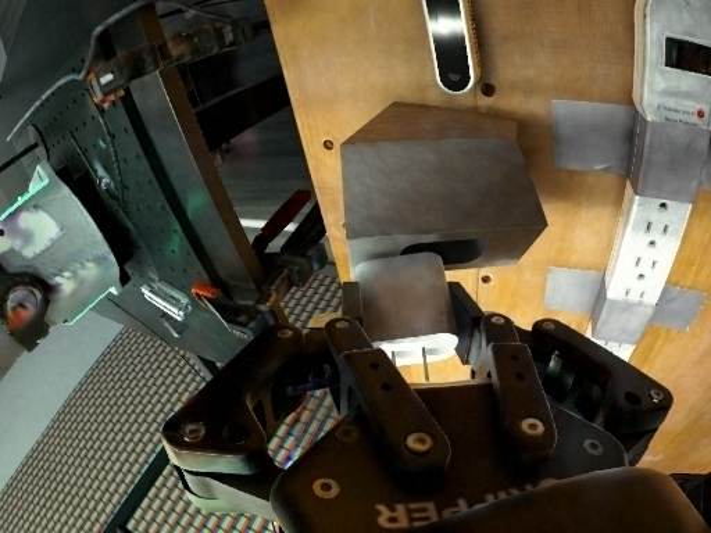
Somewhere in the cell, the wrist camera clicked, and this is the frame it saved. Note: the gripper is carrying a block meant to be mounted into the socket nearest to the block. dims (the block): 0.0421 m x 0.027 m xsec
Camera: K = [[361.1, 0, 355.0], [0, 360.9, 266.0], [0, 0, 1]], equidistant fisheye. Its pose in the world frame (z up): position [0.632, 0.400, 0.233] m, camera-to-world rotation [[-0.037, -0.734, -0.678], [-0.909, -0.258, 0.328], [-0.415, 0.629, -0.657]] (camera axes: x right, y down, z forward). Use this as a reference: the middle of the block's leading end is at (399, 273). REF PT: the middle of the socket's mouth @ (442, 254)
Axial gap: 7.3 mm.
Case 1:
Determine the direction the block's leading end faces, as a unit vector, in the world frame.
[0.15, 0.43, -0.89]
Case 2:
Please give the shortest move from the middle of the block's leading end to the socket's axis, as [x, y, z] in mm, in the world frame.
[2.9, -20.3, -9.4]
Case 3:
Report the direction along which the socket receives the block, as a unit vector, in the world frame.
[0.40, 0.43, -0.81]
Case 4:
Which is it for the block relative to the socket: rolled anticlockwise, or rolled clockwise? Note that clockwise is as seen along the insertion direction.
Anticlockwise
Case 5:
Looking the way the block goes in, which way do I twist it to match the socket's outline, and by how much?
Clockwise, 9°
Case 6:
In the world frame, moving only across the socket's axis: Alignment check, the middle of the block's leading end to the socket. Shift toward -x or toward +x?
+x
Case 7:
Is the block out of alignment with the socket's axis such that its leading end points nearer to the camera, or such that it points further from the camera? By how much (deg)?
Further, 15°
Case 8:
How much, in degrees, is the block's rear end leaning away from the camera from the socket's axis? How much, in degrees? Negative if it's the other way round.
-15
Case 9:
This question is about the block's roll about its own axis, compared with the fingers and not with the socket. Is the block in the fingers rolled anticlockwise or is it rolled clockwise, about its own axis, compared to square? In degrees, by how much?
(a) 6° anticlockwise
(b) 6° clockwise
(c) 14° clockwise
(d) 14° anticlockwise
d
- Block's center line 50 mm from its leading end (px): (410, 371)
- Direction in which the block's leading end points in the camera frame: [-0.03, -0.78, 0.62]
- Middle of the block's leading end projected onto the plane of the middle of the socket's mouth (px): (397, 259)
